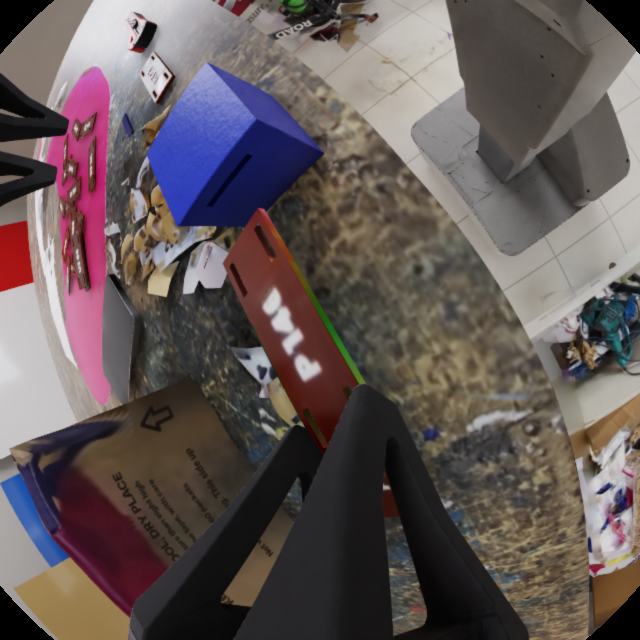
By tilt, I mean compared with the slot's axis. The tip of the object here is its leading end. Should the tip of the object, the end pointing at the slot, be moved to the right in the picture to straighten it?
No
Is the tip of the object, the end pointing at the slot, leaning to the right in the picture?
Yes
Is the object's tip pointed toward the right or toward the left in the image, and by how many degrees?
Toward the right, 3°
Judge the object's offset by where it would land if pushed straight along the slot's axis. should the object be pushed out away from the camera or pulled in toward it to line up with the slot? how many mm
pushed out away from the camera, 2.0 mm
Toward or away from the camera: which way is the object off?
Toward the camera
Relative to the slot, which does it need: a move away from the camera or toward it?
away
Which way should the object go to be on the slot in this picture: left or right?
right
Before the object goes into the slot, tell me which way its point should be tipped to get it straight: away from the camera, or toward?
Toward
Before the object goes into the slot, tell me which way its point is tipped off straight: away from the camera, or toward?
Away
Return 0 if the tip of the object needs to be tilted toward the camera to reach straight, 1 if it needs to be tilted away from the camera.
0
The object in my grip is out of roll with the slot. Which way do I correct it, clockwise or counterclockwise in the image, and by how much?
Clockwise, by 7°.
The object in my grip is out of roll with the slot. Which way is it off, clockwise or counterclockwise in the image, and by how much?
Counterclockwise, by 7°.
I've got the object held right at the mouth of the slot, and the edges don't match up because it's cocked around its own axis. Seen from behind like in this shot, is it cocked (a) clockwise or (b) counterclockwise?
b
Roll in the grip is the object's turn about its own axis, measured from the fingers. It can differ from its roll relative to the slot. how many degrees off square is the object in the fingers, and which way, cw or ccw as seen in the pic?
7° ccw
